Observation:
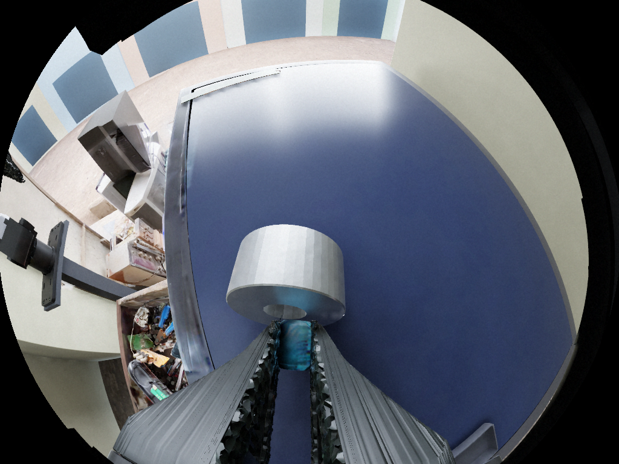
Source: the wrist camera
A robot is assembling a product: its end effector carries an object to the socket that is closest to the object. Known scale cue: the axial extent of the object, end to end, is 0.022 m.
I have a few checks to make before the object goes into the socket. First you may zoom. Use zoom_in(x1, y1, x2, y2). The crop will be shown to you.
zoom_in(240, 250, 360, 370)
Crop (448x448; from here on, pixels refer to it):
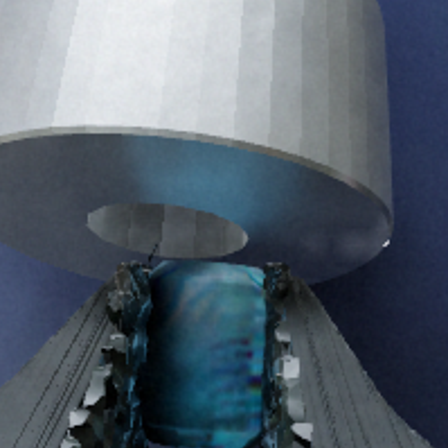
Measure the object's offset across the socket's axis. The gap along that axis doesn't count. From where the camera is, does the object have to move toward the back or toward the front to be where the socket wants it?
back
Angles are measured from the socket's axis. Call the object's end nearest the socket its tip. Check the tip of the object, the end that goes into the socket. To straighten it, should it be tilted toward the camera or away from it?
Away from it
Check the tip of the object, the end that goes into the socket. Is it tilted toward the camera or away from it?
Toward the camera
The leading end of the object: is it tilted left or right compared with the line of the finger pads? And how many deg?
Right, 1°
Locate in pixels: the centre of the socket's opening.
[167, 233]
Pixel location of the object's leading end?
[212, 267]
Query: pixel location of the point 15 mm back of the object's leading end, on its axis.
[204, 388]
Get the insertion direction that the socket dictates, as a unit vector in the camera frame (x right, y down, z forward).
[0.05, -0.75, 0.66]
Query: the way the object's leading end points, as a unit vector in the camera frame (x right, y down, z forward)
[0.06, -0.87, 0.50]
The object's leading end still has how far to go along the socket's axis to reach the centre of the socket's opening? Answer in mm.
5.2 mm
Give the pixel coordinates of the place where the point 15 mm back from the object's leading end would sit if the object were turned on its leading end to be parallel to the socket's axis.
[203, 386]
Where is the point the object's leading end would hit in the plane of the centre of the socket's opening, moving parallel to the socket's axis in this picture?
[215, 228]
